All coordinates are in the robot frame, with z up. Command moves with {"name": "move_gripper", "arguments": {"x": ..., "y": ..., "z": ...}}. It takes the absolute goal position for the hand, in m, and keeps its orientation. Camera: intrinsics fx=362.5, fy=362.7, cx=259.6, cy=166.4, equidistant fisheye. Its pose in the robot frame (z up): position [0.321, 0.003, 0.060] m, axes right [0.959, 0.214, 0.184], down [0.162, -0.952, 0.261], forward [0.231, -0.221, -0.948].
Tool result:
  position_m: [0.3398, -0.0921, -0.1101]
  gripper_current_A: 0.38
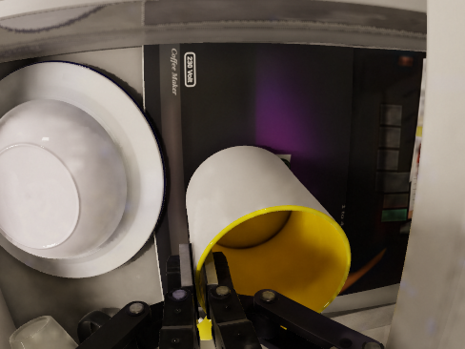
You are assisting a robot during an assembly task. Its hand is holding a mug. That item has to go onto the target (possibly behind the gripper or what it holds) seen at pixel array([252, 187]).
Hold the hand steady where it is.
{"name": "move_gripper", "arguments": {"x": 0.3398, "y": -0.0921, "z": -0.1101}}

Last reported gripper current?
0.38 A
